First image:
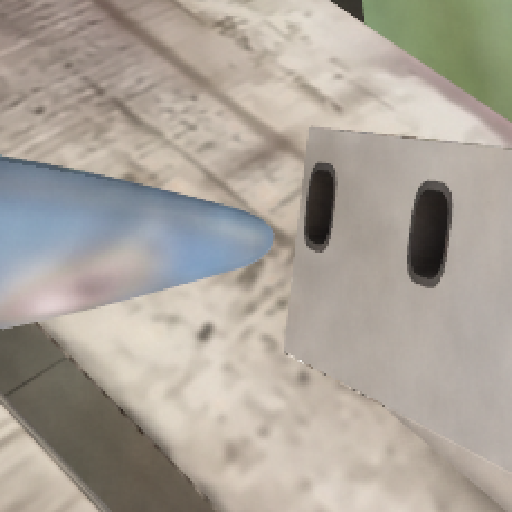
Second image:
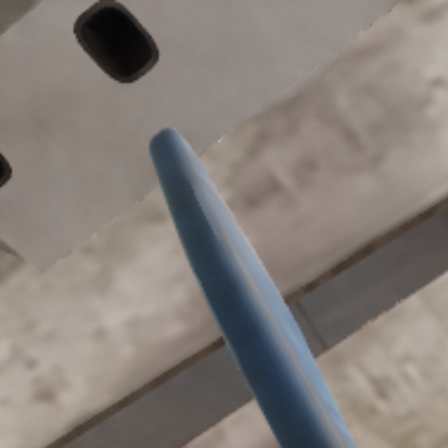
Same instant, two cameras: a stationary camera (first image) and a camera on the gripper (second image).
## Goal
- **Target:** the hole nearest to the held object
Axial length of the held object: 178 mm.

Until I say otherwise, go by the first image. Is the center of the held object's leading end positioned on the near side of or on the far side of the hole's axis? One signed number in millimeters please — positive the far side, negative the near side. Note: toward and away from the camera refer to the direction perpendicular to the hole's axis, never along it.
0.4
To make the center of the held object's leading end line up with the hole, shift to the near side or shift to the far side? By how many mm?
near side, 0.4 mm
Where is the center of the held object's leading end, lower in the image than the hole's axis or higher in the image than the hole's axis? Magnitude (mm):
lower, 1.6 mm
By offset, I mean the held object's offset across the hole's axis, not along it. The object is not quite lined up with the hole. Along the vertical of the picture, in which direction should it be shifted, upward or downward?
Upward
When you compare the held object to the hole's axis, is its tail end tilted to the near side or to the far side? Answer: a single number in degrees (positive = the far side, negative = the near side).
1
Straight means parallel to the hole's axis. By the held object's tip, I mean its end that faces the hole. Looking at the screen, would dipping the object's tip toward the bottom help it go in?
Yes
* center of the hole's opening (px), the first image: (429, 233)
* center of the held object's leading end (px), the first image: (271, 237)
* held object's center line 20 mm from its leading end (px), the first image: (96, 240)
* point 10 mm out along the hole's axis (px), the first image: (374, 230)
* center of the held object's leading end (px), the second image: (163, 135)
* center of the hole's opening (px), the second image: (117, 42)
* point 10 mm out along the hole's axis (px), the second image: (132, 74)
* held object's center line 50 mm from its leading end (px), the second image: (276, 361)
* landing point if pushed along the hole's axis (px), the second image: (121, 49)
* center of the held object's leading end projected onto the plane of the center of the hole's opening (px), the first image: (426, 243)
